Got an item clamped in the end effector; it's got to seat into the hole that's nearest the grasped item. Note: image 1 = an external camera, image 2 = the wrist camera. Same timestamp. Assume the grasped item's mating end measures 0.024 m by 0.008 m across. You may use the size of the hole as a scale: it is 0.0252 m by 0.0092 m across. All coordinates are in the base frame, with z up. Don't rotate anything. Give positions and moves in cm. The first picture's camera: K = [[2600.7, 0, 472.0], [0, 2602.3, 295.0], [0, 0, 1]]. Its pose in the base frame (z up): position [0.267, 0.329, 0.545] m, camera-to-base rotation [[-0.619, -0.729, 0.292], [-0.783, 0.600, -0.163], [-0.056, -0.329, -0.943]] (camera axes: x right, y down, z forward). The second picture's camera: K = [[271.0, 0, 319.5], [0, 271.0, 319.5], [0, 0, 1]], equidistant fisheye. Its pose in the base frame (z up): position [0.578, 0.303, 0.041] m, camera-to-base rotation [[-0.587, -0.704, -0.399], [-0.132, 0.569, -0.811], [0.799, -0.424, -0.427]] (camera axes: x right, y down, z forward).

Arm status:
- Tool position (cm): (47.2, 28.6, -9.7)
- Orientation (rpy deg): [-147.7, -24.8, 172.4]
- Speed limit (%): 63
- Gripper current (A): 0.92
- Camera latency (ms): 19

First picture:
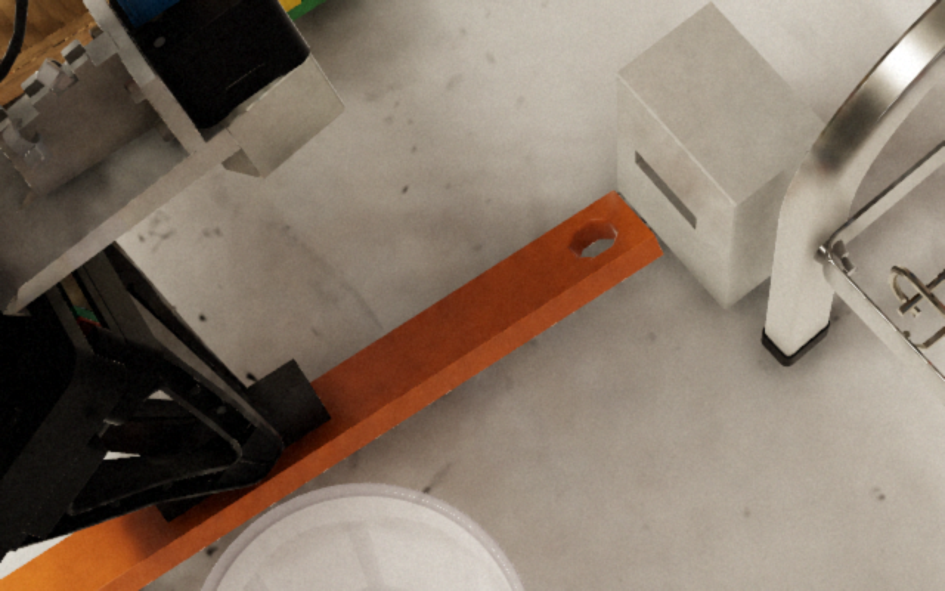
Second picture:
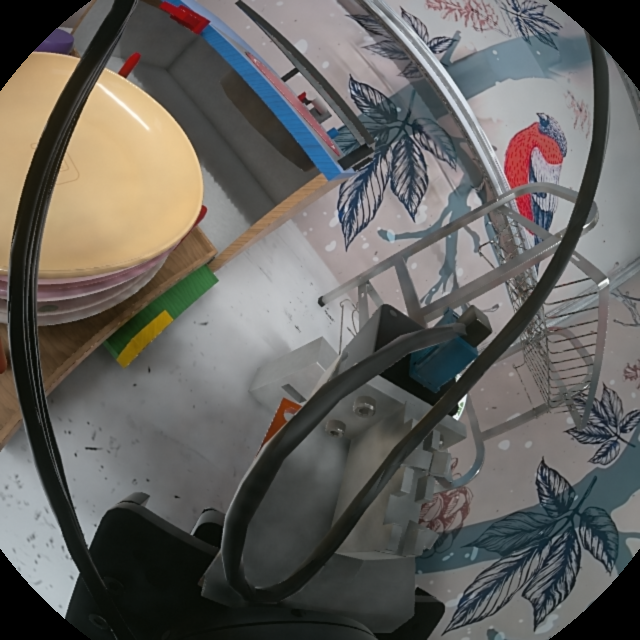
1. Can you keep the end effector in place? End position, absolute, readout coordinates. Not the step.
(47.2, 28.6, -9.7)
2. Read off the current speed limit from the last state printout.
63%
